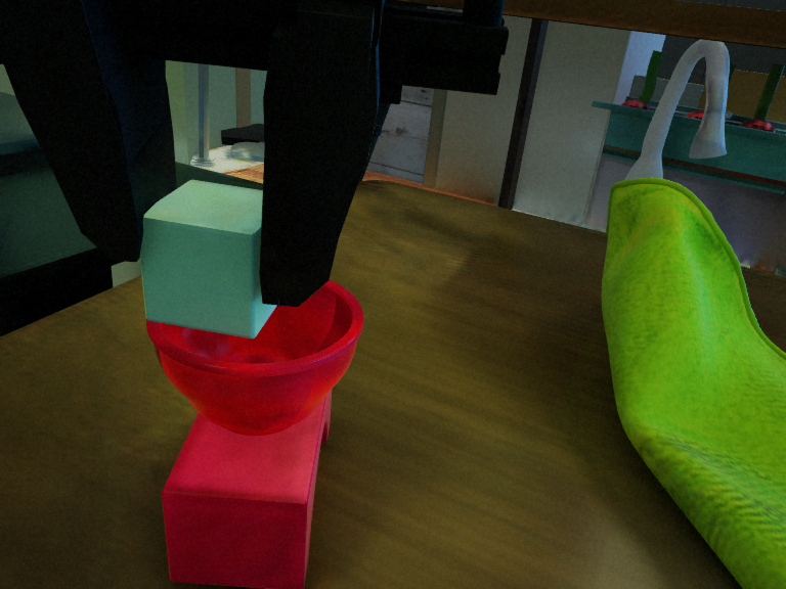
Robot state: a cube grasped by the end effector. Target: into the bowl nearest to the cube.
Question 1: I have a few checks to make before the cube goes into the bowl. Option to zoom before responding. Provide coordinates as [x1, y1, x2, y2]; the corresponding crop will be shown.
[0, 70, 430, 500]
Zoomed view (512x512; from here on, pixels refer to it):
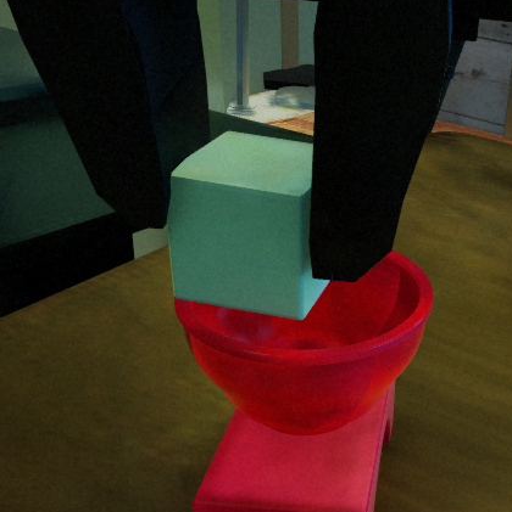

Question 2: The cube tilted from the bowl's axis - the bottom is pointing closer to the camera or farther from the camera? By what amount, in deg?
farther, 1°

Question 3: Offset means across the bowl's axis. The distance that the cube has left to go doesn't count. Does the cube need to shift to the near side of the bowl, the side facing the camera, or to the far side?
far

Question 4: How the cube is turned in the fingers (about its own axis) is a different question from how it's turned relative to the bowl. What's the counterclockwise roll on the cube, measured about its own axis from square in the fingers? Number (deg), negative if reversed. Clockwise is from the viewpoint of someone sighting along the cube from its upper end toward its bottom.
-8

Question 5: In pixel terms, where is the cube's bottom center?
[264, 279]

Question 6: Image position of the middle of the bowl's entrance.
[308, 285]

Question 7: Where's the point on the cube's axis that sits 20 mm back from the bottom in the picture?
[261, 177]

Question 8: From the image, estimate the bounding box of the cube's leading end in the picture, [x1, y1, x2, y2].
[171, 241, 345, 324]

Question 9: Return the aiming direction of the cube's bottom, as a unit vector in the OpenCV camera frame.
[-0.11, 0.88, 0.47]

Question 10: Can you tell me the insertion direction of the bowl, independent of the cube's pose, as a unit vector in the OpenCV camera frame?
[-0.10, 0.89, 0.45]

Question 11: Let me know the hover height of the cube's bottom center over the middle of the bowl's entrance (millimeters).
3 mm

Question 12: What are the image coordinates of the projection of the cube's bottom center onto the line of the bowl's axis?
[308, 273]

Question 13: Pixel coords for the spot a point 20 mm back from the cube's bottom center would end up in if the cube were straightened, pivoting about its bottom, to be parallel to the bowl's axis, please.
[261, 176]

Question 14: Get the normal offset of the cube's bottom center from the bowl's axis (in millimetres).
8 mm

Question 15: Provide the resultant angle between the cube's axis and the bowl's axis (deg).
1°
